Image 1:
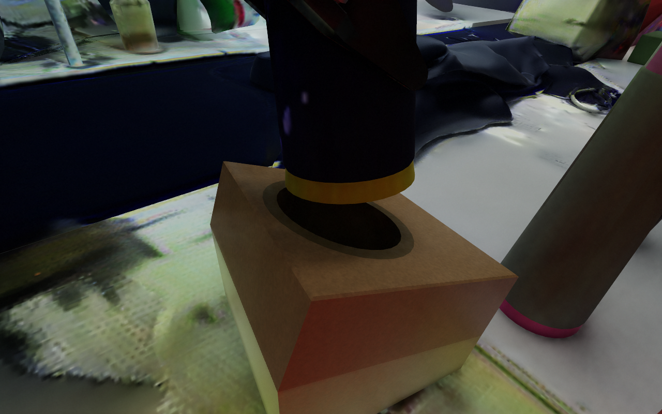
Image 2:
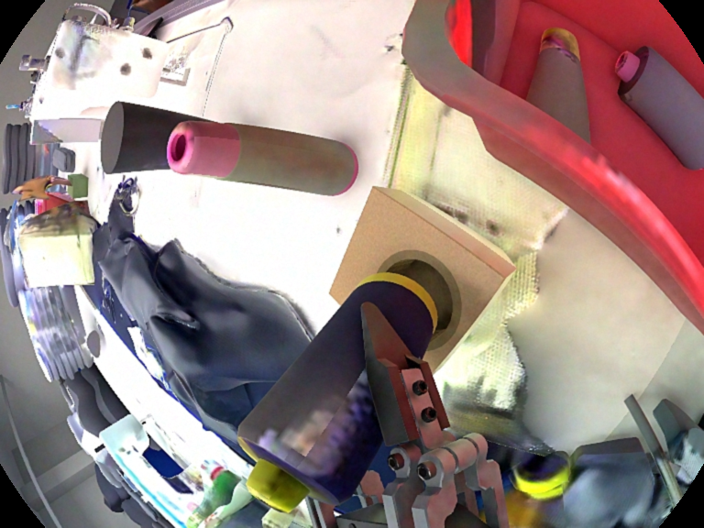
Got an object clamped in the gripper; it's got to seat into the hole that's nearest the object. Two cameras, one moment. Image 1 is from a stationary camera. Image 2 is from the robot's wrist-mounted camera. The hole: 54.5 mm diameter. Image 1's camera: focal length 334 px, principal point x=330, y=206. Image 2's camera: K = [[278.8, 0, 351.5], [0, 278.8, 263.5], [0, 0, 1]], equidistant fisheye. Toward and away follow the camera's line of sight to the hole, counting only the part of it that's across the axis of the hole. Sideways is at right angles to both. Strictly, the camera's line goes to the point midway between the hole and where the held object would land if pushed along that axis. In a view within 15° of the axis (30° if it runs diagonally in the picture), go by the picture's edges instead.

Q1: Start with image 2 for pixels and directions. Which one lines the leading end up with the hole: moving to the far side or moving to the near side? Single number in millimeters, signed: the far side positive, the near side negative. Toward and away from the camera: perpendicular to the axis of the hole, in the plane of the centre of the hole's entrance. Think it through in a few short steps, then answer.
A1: Image 2: leading end at x=393, y=312, hole at x=412, y=302
Image 1: leading end at x=349, y=175, hole at x=340, y=213
Let g be the gap along the axis, d the offset away from image 2's camera, and s the offset downward in image 2
s ≈ 0.9 mm
In image 2 it looks 13.1 mm out along the axis: 0.57 g + 0.82 d = 13.1
In image 1 it looks 16.1 mm out along the axis: 0.93 g + 0.36 d - 0.06 s = 16.1
Solving: g = 15.3 mm, d = 5.3 mm
Answer: -5.3

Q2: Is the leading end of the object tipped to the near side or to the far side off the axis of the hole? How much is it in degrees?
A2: far side, 5°

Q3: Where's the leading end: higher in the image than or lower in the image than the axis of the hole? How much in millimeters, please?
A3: lower, 0.9 mm

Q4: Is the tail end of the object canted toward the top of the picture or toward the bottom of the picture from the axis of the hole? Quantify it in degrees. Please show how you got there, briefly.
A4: Leading end at x=393, y=312
50 mm back along its center line: x=357, y=371
If it were straight, that would be at x=331, y=339
The difference has a component of 39.8 px toward the bottom of the picture
At about 2.11 px/mm, that's 39.8 / 2.11 = 18.9 mm
Its tail end leans asin(18.9 / 50) = 22° that way, so its leading end points toward the top of the picture
Answer: down, 22°
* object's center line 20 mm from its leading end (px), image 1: x=346, y=128
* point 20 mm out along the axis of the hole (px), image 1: x=356, y=169
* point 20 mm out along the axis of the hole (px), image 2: x=394, y=310
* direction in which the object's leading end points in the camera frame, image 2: [0.44, -0.42, 0.79]
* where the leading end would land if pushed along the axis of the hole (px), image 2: x=407, y=306
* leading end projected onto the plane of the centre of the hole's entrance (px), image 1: x=337, y=207

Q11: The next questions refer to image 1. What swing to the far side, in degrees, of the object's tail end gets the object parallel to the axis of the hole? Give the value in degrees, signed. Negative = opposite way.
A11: 8

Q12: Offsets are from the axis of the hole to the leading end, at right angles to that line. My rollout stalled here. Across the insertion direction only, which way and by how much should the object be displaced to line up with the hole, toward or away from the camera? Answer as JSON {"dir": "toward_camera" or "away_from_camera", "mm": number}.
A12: {"dir": "toward_camera", "mm": 5.2}
